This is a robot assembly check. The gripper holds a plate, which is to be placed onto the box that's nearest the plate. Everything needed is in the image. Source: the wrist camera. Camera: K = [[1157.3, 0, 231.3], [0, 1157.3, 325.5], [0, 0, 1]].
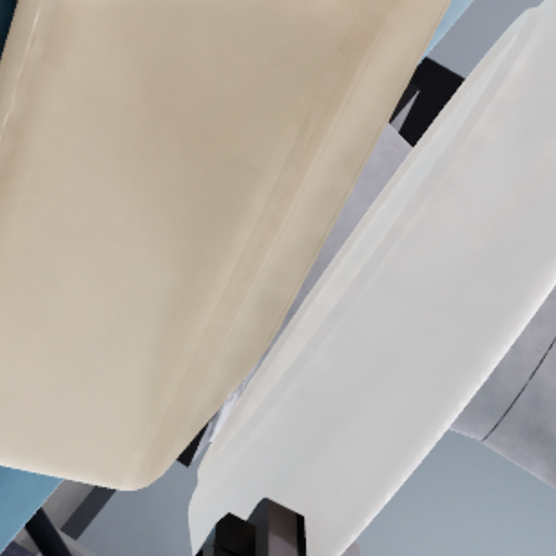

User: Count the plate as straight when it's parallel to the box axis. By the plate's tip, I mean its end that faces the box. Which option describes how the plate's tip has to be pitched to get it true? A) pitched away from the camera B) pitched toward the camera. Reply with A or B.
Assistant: A
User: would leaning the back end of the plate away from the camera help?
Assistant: no
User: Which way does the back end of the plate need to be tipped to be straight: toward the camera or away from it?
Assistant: The back end needs to be tipped toward the camera.
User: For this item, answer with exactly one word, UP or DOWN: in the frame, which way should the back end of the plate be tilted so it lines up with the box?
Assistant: UP
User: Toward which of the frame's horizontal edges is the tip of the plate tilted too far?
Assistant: Toward the top edge
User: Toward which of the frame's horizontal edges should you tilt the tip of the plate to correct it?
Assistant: Toward the bottom edge
